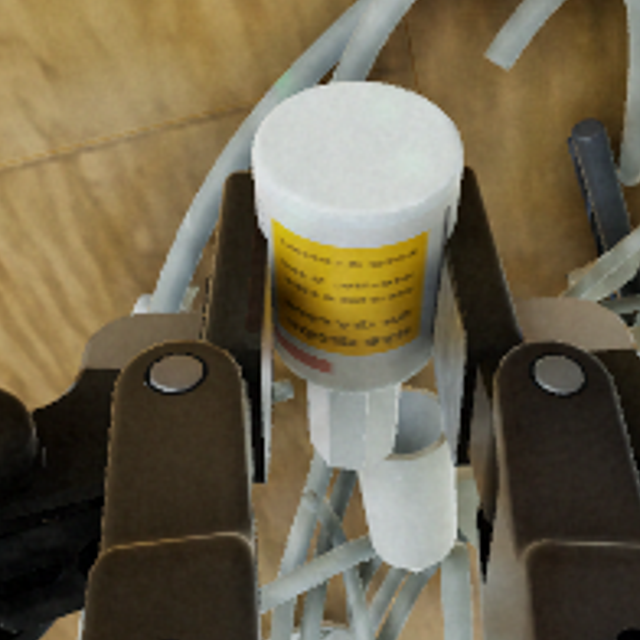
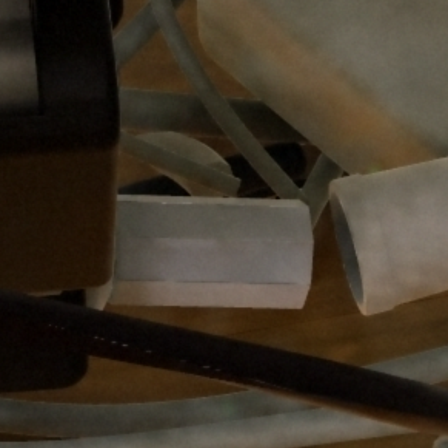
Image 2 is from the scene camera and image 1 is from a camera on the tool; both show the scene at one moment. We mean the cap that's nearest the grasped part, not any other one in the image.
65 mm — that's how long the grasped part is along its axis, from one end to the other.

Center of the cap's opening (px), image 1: (400, 421)
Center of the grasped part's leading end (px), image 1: (353, 431)
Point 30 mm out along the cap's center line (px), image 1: (384, 286)
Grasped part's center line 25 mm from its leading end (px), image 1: (355, 341)
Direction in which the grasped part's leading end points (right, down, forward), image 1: [-0.02, 0.73, 0.68]
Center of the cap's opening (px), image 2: (347, 248)
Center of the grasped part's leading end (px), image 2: (300, 254)
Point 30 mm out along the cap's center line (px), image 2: (138, 302)
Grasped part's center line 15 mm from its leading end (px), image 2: (192, 251)
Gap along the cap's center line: 8 mm
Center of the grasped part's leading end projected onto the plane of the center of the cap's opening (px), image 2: (356, 239)
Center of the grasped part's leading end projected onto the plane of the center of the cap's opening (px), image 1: (359, 465)
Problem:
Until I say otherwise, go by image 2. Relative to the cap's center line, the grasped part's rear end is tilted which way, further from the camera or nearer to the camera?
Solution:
Nearer
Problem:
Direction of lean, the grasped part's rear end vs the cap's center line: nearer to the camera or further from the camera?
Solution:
Nearer
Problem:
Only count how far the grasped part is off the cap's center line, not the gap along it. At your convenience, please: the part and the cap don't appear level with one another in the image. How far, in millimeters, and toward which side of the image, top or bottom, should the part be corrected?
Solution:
Toward the bottom, 1 mm
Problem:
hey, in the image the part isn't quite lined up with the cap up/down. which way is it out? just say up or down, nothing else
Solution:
up
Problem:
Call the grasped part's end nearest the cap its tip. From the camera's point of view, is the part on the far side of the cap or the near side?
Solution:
The near side
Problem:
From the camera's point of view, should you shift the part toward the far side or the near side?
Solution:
The far side
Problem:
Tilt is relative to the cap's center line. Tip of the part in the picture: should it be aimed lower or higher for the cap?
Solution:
higher
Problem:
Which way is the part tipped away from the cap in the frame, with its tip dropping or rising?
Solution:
dropping
